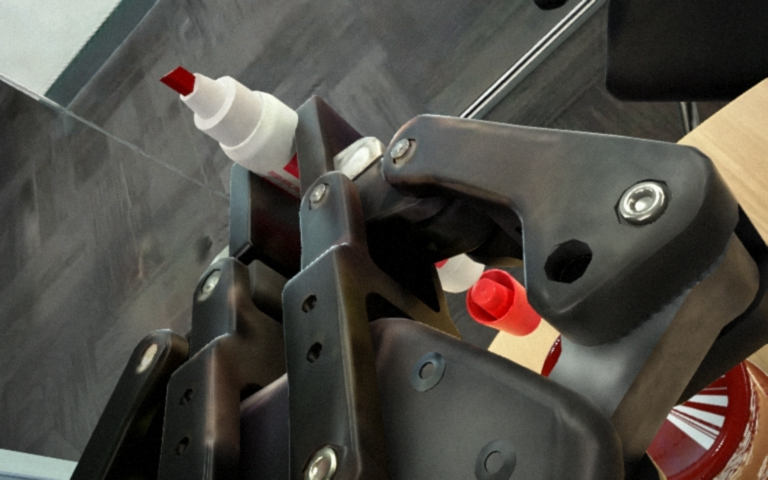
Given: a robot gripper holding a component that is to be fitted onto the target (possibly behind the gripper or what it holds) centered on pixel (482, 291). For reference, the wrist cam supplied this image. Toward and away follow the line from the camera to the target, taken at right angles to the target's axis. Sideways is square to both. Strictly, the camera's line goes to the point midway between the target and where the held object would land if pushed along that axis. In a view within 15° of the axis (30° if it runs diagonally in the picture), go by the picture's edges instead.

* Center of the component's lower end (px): x=460, y=265
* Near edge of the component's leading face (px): x=480, y=278
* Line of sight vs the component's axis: 38°
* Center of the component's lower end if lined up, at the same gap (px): x=458, y=276
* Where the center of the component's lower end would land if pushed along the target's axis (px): x=484, y=281
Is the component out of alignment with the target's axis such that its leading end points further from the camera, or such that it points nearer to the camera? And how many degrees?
1° further
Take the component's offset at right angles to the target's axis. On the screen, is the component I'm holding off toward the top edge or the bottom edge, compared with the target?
top
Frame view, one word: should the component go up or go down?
down
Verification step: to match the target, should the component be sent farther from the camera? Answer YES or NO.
NO
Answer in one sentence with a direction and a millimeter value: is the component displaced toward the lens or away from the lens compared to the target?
It is displaced 2 mm away from the lens.
